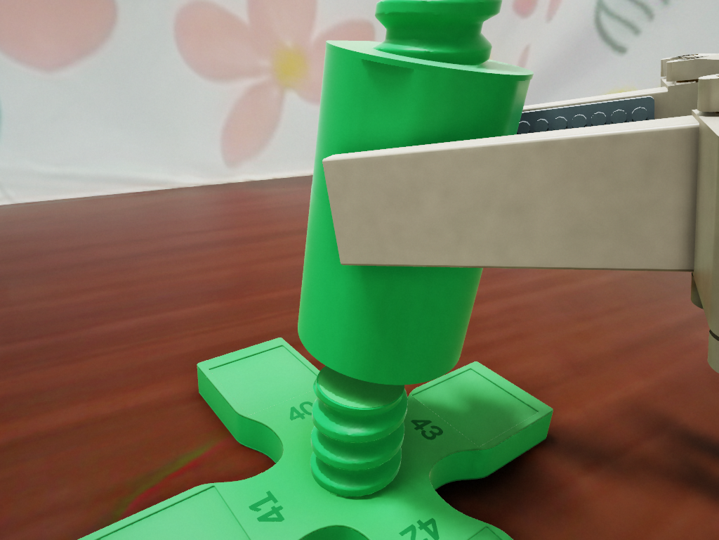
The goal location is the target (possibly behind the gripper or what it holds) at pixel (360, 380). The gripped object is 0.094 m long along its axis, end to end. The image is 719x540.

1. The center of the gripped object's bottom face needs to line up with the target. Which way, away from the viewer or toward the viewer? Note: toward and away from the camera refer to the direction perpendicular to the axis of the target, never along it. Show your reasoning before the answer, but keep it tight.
Leading end at (379, 332), target at (360, 380)
Gap along the axis ≈ 7.3 mm
Pushed straight on, it lands at (377, 356)
Its miss has a component of 25.6 px away from the viewer
Scale that way ≈ 2.25 px/mm
Offset = 25.6 / 2.25 = 11.4 mm
So: toward
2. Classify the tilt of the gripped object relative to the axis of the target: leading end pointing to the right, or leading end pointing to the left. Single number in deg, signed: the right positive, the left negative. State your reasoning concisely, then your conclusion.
Leading end at (379, 332)
50 mm back along its center line: (414, 138)
If it were straight, that would be at (397, 135)
The difference has a component of 17.1 px to the right
At about 4.59 px/mm, that's 17.1 / 4.59 = 3.7 mm
Its top leans asin(3.7 / 50) = 4° that way, so its leading end points to the left
So: -4
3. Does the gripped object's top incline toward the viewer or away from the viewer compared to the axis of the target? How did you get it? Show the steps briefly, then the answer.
Leading end at (379, 332)
50 mm back along its center line: (414, 138)
If it were straight, that would be at (397, 135)
The difference has a component of 1.4 px toward the viewer
At about 0.84 px/mm, that's 1.4 / 0.84 = 1.7 mm
Its top leans asin(1.7 / 50) = 2° that way, so its leading end points away from the viewer
So: toward
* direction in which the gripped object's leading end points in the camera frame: [-0.13, 0.89, 0.44]
